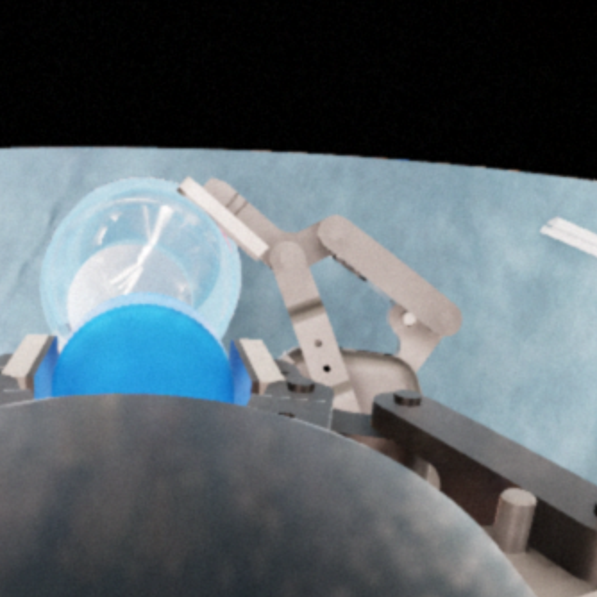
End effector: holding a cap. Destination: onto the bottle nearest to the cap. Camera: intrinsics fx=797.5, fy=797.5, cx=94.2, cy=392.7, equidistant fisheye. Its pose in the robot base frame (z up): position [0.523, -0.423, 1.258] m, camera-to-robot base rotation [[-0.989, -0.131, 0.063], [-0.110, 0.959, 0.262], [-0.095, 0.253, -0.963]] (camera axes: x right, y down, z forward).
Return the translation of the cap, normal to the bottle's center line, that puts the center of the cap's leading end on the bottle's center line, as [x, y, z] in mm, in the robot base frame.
[6.1, -12.3, 0.0]

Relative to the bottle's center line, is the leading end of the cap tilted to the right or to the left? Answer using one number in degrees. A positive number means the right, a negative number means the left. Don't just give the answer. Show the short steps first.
Leading end at [143, 376]
10 mm back along its center line: [143, 386]
If it were straight, that would be at [142, 386]
The difference has a component of 1.1 px to the right
At about 4.41 px/mm, that's 1.1 / 4.41 = 0.2 mm
Its back end leans asin(0.2 / 10) = 1° that way, so its leading end points to the left
Answer: -1

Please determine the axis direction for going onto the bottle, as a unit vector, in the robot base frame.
[0.00, 0.00, -1.00]

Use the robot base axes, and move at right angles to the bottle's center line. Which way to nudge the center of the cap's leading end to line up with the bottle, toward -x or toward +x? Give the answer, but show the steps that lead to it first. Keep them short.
Move to the right ≈ -4.7 mm, along [-0.99, -0.11, 0.00]
Move toward the bottom of the picture ≈ -12.9 mm, along [-0.11, 0.99, 0.00]
x: -4.7 × -0.99 + -12.9 × -0.11 = 6.1 mm
Answer: +x

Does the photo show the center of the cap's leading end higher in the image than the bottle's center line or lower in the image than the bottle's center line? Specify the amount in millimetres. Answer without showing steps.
Lower, 12.9 mm

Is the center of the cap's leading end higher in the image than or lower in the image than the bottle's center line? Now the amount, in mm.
Lower, 12.9 mm

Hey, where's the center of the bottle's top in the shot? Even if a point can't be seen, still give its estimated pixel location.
[129, 307]

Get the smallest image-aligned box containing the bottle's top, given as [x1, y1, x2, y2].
[67, 244, 193, 368]

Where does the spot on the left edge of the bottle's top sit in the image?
[66, 306]

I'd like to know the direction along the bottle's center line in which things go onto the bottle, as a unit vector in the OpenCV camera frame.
[0.09, -0.25, 0.96]

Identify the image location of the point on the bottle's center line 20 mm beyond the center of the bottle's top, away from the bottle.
[125, 319]

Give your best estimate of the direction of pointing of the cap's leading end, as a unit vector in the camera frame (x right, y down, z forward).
[0.07, -0.25, 0.97]

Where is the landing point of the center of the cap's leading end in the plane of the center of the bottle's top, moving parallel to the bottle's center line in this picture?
[146, 354]
